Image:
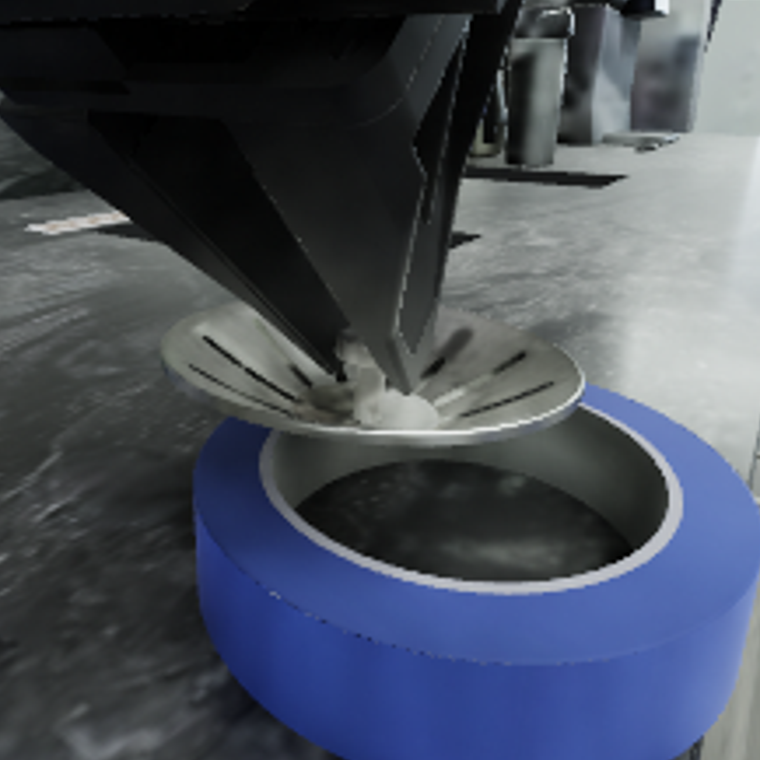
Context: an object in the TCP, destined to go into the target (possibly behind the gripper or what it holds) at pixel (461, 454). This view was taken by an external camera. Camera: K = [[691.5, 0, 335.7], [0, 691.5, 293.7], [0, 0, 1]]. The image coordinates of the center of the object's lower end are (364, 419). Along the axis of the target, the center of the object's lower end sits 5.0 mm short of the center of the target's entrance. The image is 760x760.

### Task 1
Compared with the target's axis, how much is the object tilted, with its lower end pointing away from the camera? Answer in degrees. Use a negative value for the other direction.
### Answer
-3
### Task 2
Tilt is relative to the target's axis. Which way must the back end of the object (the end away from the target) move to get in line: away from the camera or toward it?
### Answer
Toward it
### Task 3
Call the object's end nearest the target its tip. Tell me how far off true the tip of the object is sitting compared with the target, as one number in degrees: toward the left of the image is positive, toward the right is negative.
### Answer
3°
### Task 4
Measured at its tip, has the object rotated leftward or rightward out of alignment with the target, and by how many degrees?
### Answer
Leftward, 3°
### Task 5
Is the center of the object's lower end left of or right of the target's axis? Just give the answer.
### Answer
left
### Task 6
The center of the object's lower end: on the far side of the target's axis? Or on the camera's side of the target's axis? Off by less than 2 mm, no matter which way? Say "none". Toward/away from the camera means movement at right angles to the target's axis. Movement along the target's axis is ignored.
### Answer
far side
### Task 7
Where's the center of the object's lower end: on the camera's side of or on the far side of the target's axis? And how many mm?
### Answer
far side, 3.3 mm
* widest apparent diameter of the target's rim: 399 px
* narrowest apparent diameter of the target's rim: 199 px
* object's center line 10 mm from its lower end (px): (368, 374)
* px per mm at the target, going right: 5.0
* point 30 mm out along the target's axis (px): (469, 313)
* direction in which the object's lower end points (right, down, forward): [-0.06, 0.97, 0.24]
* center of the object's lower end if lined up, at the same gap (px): (462, 432)
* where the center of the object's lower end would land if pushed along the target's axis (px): (364, 440)
